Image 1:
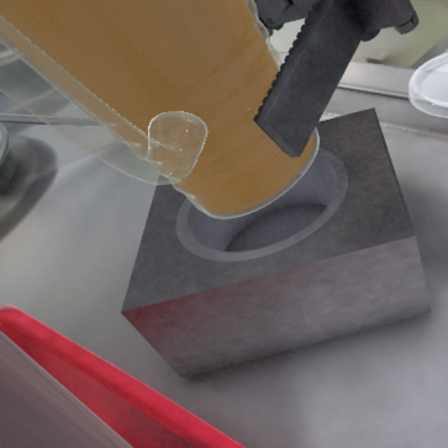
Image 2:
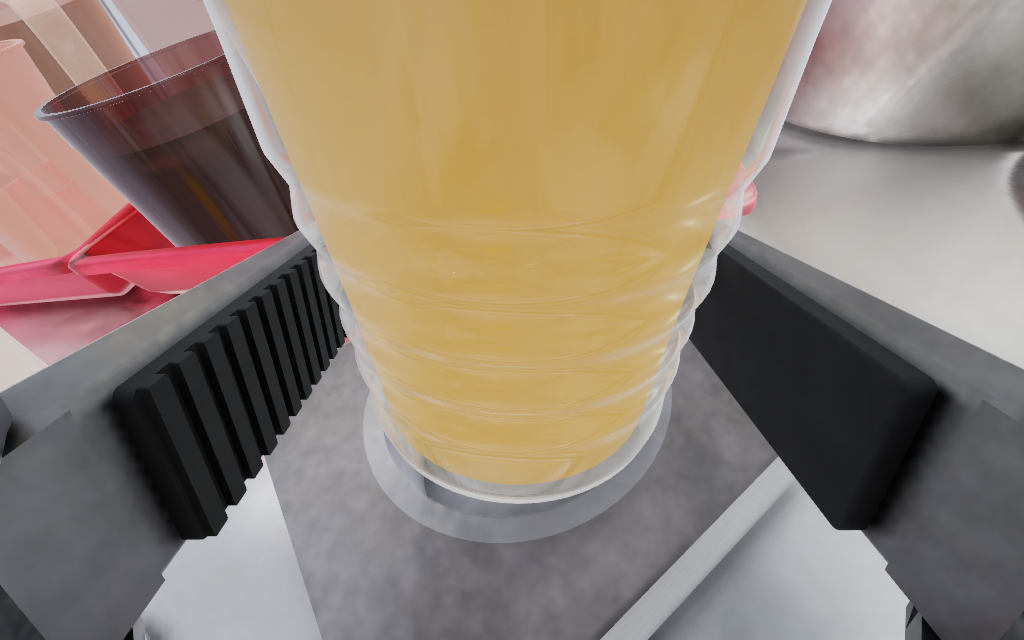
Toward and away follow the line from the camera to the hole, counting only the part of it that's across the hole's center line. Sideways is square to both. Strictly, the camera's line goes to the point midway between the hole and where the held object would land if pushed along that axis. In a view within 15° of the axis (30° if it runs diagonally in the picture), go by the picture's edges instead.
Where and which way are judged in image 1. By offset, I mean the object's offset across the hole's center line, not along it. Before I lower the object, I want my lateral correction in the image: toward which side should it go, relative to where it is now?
The left.

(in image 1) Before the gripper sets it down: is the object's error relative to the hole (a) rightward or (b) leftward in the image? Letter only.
a

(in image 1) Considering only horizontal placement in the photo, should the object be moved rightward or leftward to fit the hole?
It should be moved leftward.

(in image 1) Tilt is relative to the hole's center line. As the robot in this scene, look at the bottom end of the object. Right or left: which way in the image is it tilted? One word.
right

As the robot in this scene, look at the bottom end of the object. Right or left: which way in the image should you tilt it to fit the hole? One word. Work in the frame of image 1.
left

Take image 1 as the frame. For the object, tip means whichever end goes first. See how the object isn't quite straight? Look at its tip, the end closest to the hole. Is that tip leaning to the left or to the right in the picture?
Right

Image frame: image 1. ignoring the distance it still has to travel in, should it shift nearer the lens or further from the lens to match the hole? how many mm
nearer the lens, 7.7 mm
